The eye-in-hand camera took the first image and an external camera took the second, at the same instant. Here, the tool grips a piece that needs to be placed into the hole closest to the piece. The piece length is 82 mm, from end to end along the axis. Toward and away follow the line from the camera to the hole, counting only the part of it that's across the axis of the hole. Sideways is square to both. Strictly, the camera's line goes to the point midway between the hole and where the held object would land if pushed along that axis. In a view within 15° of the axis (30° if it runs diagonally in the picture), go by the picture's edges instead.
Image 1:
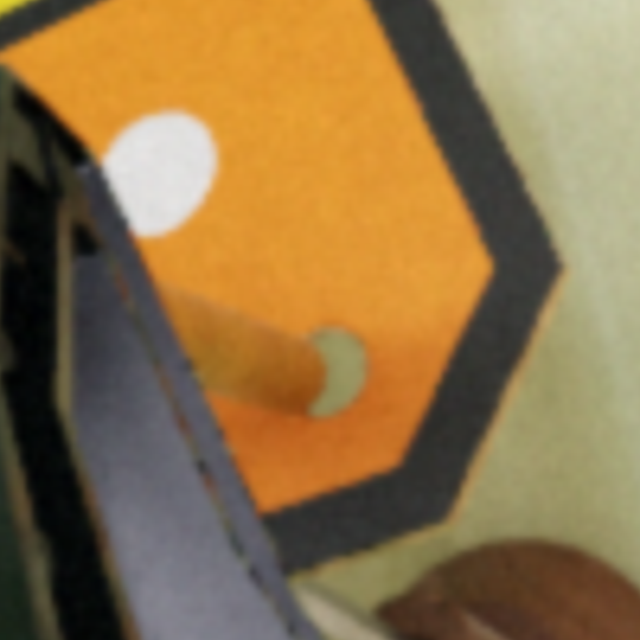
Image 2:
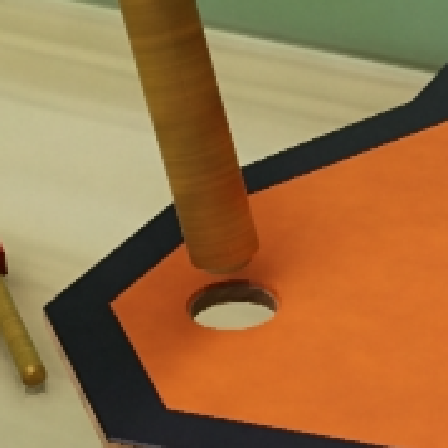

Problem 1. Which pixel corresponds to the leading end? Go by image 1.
(295, 377)
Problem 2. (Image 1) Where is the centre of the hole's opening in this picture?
(323, 370)
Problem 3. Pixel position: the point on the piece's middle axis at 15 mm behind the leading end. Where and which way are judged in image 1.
(238, 357)
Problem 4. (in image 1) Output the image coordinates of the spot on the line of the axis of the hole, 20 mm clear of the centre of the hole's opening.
(239, 303)
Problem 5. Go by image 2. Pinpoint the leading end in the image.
(228, 264)
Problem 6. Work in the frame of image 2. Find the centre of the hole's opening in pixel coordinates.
(233, 304)
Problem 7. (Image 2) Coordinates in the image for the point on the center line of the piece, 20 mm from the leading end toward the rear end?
(183, 99)
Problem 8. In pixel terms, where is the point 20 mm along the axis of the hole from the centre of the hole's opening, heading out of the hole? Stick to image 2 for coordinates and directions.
(222, 142)
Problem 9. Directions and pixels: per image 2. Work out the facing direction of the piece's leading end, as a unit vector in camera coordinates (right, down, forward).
[0.24, 0.91, 0.34]
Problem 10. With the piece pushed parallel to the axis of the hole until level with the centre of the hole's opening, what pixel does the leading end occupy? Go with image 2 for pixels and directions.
(230, 294)
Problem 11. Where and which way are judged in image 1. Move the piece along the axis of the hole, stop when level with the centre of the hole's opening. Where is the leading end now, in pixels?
(310, 389)
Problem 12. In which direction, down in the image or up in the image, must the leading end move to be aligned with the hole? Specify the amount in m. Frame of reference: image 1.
0.0023 m up
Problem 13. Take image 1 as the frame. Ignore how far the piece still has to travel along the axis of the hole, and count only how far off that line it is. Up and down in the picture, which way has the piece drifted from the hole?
Down
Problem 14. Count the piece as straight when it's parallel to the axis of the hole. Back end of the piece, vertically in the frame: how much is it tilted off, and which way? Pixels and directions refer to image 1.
6.8°, down
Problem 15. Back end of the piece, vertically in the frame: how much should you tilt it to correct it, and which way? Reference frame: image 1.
6.8°, up
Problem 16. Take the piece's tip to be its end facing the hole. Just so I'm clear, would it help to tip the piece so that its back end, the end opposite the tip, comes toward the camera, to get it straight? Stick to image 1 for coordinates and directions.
No
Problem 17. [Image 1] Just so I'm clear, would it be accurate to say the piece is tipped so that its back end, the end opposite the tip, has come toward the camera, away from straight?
Yes
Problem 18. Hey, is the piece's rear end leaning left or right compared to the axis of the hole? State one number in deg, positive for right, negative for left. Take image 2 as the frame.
-10.2
